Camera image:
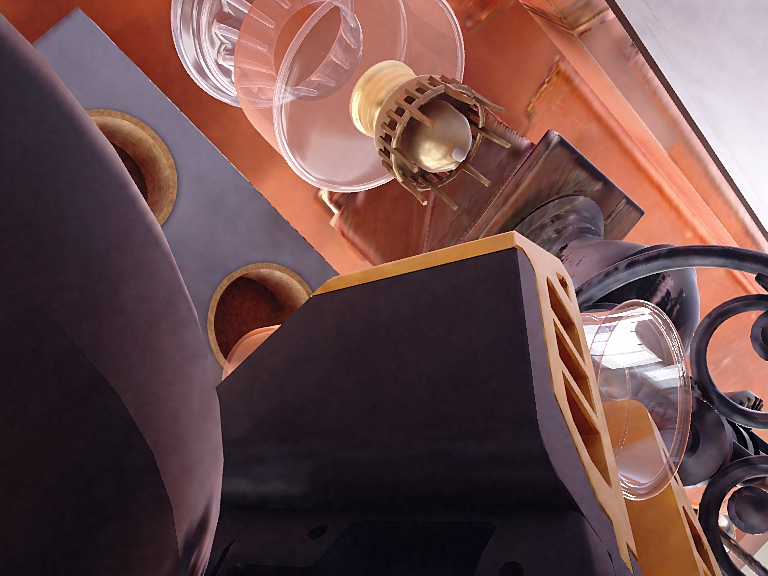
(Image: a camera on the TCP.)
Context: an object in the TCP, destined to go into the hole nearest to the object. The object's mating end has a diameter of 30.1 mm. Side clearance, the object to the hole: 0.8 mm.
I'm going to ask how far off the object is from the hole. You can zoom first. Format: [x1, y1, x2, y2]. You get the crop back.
[10, 206, 380, 576]
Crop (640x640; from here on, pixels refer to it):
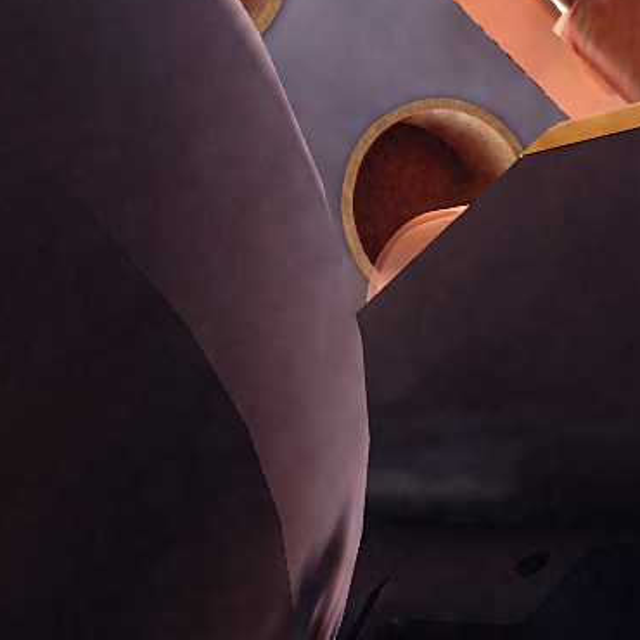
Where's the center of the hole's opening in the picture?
(444, 204)
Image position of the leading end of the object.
(447, 301)
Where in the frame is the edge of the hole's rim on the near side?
(352, 205)
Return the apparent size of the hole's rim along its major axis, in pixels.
192 px
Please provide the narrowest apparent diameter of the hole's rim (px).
175 px
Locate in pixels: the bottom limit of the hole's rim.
(446, 301)
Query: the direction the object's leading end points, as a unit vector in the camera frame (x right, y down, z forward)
[-0.68, 0.06, 0.73]
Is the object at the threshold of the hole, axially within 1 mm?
No
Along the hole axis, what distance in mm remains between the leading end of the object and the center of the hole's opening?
17 mm
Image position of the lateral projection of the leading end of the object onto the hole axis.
(492, 199)
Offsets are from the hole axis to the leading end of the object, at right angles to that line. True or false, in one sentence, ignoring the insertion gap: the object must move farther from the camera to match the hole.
True, it must move farther from the camera.
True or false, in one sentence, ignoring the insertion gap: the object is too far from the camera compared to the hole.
False, it is not too far from the camera.
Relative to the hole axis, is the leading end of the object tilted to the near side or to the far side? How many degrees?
Near side, 9 deg
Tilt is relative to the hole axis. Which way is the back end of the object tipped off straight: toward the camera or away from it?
The back end is tipped away from the camera.
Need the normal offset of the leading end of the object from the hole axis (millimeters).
17 mm
